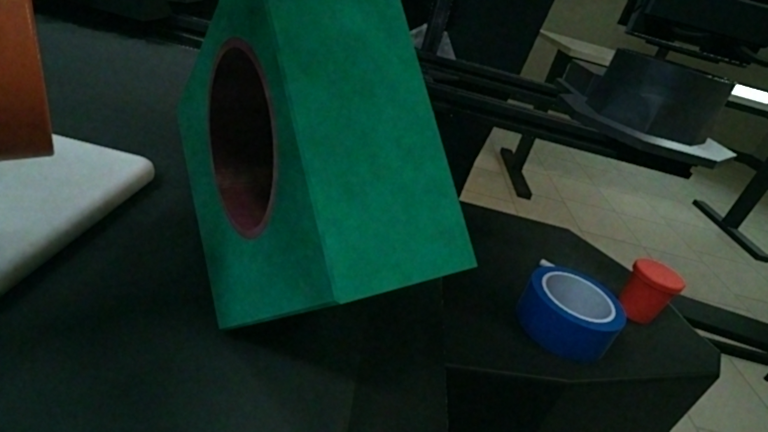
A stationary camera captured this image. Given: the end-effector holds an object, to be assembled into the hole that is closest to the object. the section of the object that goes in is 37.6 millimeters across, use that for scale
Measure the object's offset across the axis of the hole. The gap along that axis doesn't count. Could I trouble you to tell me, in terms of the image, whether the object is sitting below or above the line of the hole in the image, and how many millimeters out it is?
Above, 14.5 mm

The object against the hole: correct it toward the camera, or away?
toward the camera
